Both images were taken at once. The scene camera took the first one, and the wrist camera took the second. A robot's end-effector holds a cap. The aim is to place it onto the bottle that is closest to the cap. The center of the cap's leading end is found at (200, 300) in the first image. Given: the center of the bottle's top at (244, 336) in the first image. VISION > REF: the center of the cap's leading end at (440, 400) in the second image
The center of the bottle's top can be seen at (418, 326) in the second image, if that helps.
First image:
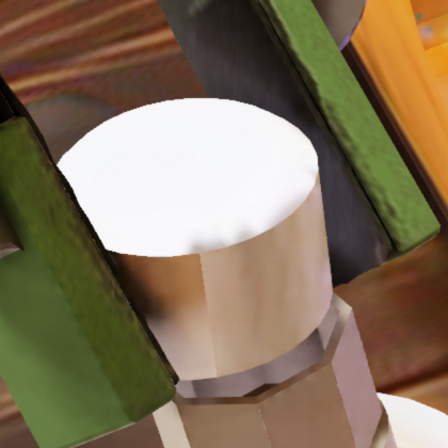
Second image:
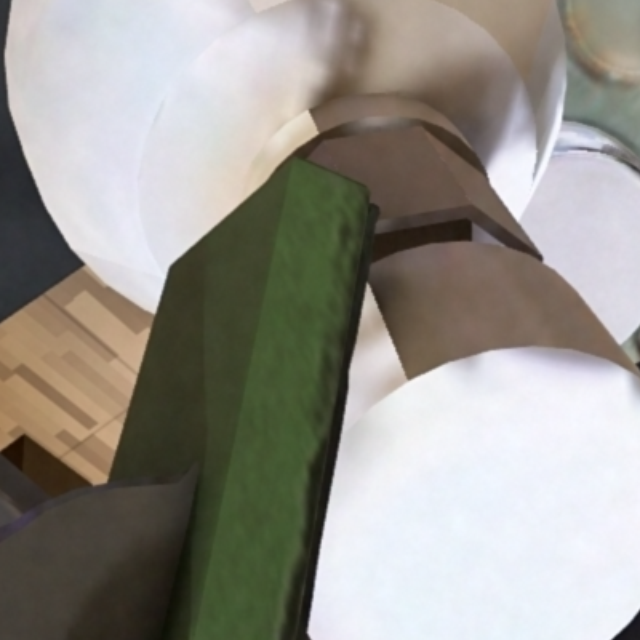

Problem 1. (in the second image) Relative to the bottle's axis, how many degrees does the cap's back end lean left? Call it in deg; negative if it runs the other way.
1
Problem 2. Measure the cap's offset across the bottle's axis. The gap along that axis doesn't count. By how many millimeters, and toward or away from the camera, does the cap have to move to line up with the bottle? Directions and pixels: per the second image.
4 mm toward the camera.
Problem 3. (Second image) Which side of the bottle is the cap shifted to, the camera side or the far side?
The far side, 4 mm.
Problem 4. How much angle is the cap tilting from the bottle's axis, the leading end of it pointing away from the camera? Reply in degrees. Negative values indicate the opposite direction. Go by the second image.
8
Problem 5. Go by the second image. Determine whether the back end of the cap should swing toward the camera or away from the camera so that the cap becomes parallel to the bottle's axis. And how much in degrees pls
Away, 8 deg
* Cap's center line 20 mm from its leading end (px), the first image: (181, 166)
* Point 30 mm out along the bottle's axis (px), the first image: (182, 144)
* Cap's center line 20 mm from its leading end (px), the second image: (505, 546)
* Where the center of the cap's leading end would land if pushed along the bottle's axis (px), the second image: (421, 359)
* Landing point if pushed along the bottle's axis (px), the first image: (212, 338)
